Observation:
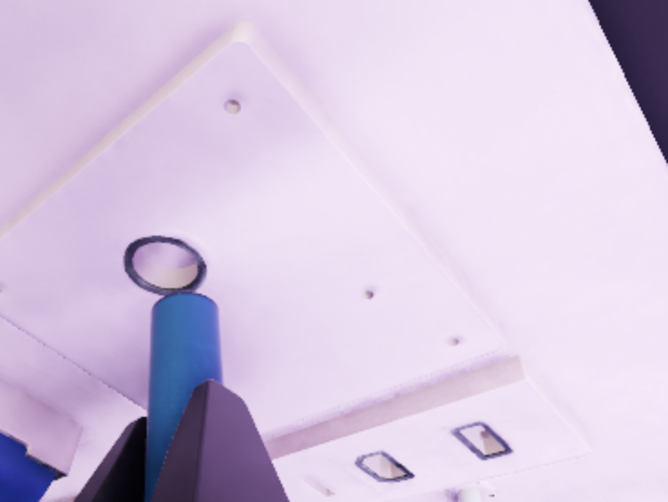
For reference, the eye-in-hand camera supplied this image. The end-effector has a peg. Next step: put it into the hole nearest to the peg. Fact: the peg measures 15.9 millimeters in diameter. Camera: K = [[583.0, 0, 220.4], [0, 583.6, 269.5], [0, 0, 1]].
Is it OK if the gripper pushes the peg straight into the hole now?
No. Swing the peg's rear end 10° left, pivoting on its leading end. Shift the peg 7 mm left and 5 mm away from the camera. Then slide it straight in.
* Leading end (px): [185, 312]
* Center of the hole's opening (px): [164, 267]
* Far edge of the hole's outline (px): [160, 289]
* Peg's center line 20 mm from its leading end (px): [186, 387]
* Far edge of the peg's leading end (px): [179, 332]
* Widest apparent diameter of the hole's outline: 67 px
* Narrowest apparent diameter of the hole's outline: 46 px
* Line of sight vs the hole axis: 46°
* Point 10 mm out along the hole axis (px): [157, 295]
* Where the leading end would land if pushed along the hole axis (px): [195, 261]
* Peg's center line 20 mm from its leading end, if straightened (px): [169, 384]
